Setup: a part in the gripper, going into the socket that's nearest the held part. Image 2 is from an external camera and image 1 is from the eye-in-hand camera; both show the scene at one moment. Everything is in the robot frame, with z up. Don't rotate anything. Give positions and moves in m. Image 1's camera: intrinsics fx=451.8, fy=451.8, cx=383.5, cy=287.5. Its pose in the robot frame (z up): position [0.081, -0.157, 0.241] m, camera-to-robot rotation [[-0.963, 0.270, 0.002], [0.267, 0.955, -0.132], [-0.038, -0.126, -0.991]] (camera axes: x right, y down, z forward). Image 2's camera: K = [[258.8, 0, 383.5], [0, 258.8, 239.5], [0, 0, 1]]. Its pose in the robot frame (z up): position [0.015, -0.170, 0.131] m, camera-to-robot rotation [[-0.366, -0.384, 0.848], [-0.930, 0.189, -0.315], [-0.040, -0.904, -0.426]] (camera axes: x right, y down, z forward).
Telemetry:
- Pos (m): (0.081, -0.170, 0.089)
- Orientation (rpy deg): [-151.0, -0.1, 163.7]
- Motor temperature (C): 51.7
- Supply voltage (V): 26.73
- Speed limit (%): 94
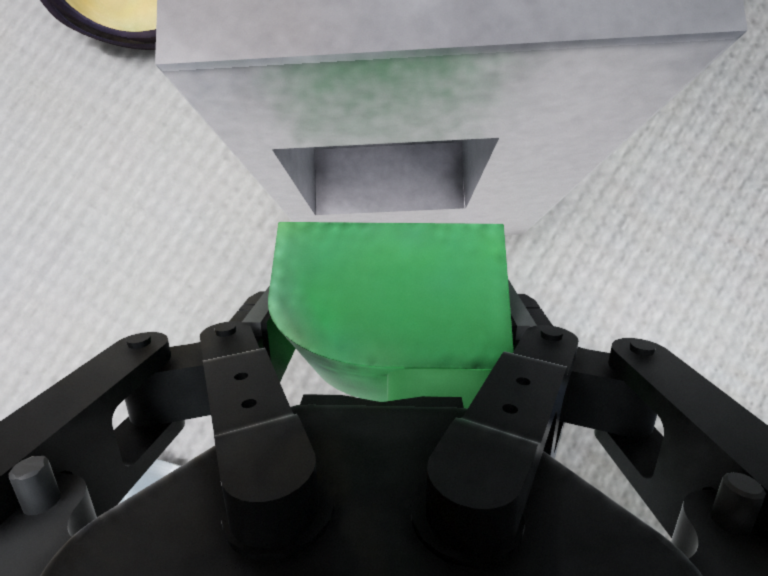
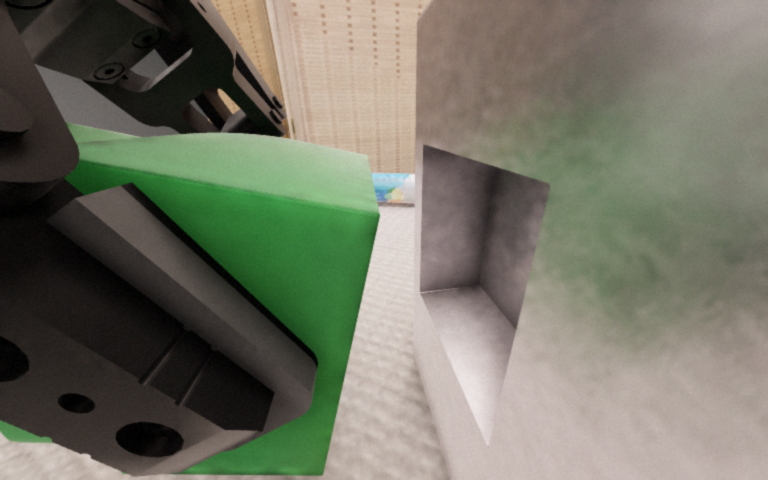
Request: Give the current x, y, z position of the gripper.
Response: (0.081, -0.170, 0.089)
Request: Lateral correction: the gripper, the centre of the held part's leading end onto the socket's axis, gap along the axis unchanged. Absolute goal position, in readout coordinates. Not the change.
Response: (0.081, -0.170, 0.090)
